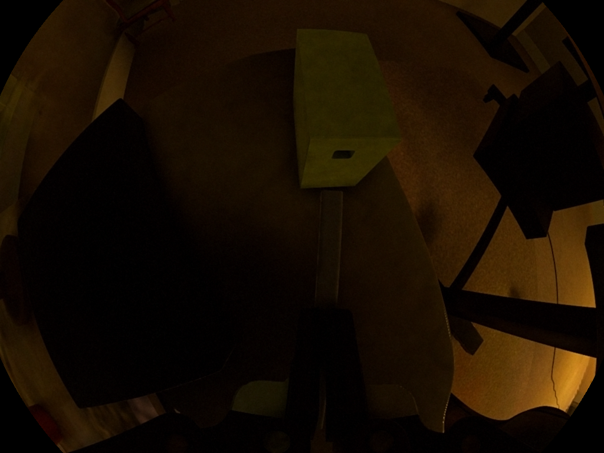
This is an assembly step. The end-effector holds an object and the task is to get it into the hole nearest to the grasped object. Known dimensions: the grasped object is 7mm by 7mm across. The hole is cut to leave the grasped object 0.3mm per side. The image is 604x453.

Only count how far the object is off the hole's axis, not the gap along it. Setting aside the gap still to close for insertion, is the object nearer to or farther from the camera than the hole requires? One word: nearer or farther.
nearer

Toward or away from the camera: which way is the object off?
Toward the camera

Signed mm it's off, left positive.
5.7 mm

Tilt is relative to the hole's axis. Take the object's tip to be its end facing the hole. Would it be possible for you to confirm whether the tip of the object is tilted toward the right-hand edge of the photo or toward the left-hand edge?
It is tilted toward the right-hand edge.
